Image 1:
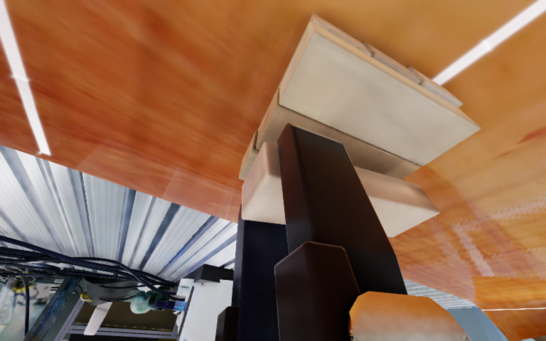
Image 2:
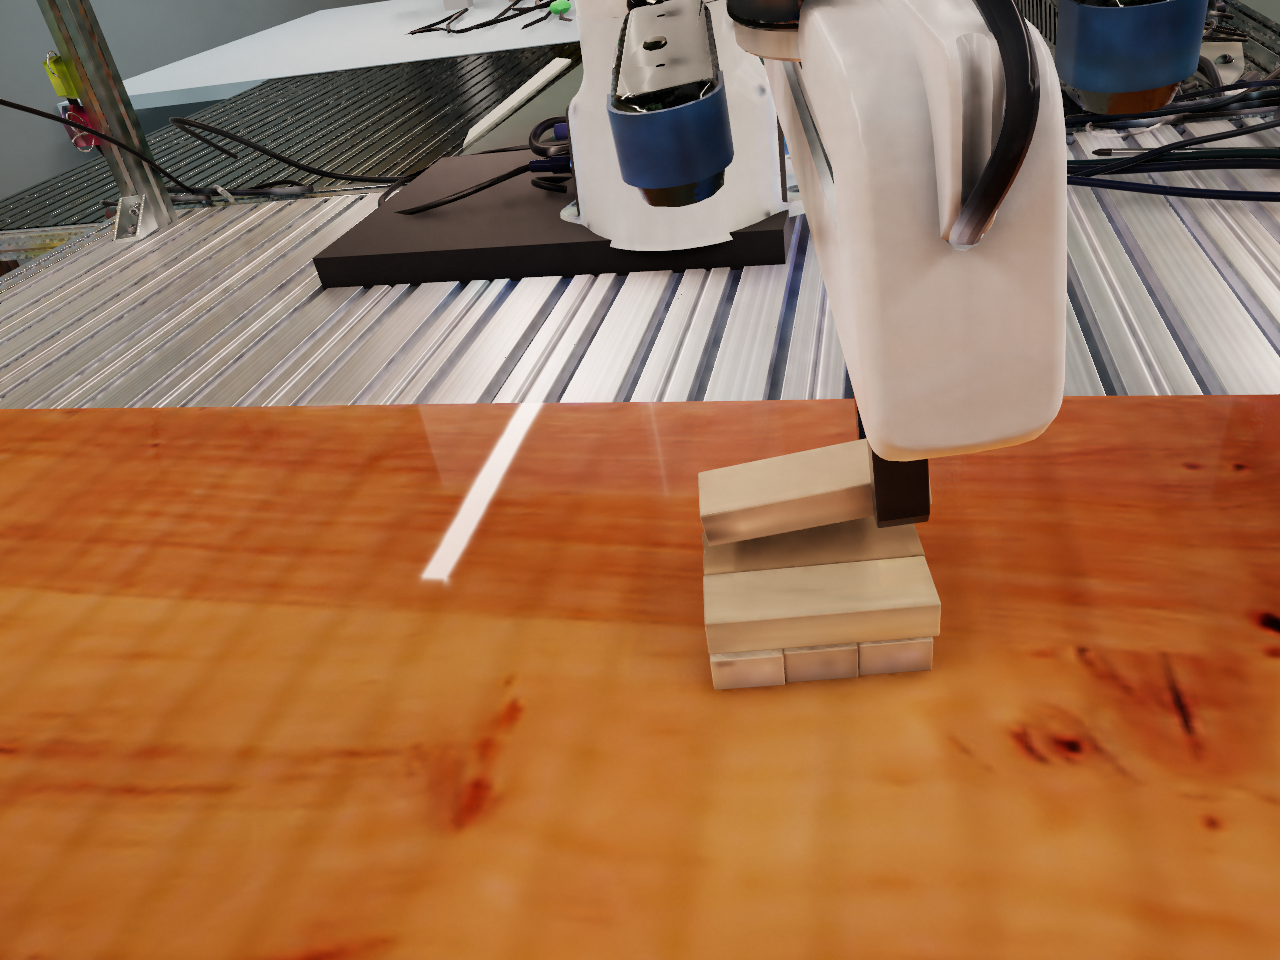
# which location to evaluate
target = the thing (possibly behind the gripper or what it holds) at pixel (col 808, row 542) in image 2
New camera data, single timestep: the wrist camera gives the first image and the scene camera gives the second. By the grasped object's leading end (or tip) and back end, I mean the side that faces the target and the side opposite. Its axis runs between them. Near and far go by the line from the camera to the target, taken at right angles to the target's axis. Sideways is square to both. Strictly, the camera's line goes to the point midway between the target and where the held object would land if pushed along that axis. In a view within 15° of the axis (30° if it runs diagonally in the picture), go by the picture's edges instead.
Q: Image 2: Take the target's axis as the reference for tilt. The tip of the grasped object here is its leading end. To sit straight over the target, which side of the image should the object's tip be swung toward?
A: Left
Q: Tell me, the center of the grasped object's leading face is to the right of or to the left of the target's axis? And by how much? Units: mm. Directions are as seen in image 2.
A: Right, 2.4 mm
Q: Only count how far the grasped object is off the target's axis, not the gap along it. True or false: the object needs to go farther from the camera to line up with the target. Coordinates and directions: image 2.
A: False
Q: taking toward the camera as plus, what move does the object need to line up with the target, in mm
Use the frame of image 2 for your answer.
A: +3.4 mm
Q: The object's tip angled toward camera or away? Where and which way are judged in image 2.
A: away
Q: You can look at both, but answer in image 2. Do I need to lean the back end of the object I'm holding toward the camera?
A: No.
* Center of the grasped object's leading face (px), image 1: [336, 184]
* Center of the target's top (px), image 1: [340, 158]
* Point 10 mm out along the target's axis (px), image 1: [344, 174]
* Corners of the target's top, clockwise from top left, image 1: [276, 103], [423, 166], [381, 193], [254, 149]
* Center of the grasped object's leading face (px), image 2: [813, 504]
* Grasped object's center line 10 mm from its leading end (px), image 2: [809, 482]
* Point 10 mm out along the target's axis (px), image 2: [807, 519]
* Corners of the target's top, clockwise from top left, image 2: [701, 530], [911, 510], [926, 554], [702, 574]
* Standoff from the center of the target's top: 14.1 mm
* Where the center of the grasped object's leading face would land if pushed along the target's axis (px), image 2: [815, 536]
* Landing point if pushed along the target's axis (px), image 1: [331, 161]
